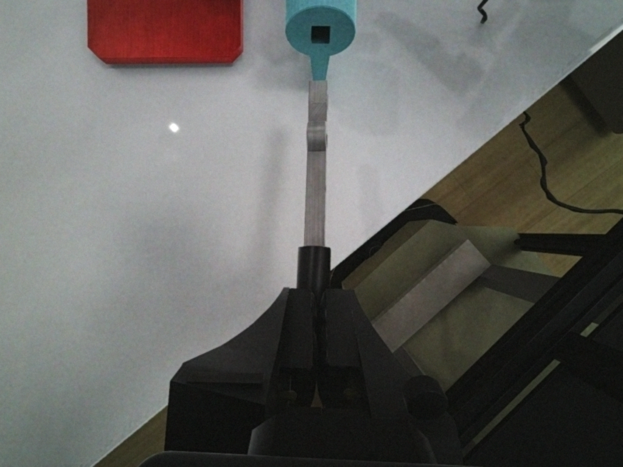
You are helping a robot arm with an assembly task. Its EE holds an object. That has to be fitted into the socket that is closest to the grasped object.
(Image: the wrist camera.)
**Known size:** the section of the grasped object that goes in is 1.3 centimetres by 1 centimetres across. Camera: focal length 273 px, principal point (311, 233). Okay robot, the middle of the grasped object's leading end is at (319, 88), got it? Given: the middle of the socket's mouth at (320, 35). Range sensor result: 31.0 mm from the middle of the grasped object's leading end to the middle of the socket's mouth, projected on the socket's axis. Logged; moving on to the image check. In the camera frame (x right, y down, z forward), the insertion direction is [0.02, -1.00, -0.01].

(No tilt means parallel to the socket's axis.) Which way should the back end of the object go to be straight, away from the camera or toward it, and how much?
Away from the camera, 13 degrees.

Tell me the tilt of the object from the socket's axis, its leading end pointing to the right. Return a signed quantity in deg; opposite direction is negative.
+1

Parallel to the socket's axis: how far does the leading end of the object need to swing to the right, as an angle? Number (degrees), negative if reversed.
-1

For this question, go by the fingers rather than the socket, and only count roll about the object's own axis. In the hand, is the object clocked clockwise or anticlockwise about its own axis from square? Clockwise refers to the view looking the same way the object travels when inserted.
Anticlockwise

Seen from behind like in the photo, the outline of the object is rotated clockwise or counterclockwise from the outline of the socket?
counterclockwise

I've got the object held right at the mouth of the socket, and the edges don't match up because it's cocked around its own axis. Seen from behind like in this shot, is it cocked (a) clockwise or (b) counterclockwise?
b
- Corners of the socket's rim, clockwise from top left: (310, 26), (330, 26), (329, 43), (311, 43)
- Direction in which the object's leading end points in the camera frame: [0.03, -0.98, 0.21]
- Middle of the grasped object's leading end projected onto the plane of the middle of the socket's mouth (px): (320, 34)
